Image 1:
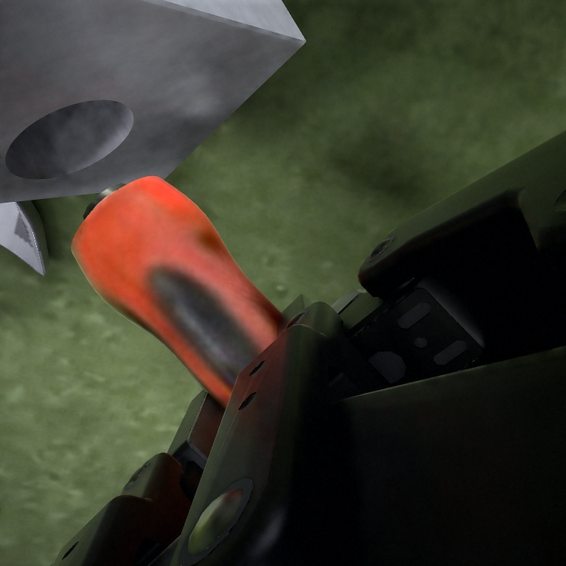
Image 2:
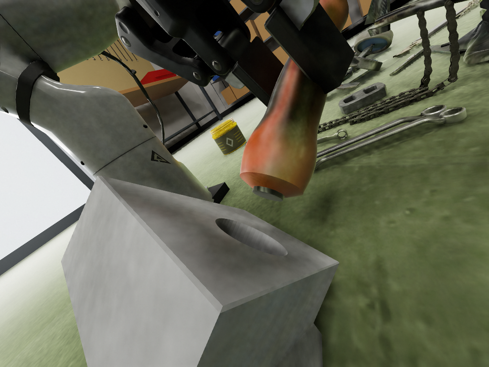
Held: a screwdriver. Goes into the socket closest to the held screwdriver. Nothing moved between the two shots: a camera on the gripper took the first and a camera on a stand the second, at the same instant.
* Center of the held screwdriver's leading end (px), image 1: x=106, y=203
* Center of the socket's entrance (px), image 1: x=72, y=142
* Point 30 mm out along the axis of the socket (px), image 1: x=129, y=244
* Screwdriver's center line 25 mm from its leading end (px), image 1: x=173, y=276
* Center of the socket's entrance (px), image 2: x=251, y=235
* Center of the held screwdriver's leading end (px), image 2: x=267, y=196
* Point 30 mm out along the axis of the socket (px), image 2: x=278, y=171
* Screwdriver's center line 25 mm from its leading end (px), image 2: x=282, y=144
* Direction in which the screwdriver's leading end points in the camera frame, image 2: [-0.31, 0.93, -0.21]
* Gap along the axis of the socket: 18.2 mm
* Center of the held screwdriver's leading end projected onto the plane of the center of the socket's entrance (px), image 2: x=250, y=234
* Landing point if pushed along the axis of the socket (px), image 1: x=72, y=141

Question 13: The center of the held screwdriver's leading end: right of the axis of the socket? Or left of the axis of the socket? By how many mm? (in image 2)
Left, 0.3 mm

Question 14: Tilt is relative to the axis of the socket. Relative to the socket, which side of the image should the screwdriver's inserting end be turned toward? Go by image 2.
Left

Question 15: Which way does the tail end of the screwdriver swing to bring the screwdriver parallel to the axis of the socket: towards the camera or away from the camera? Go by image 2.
Towards

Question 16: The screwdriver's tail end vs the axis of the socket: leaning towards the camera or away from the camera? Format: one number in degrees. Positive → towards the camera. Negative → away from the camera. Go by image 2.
-12

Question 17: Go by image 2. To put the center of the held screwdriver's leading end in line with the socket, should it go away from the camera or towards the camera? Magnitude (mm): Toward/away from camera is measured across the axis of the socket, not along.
Away, 0.1 mm

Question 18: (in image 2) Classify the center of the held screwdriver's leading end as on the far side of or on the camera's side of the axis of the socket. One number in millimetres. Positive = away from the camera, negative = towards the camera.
-0.1

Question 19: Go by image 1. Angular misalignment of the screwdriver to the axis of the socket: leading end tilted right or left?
Left

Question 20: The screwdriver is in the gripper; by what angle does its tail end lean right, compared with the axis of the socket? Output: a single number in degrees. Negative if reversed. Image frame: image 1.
13
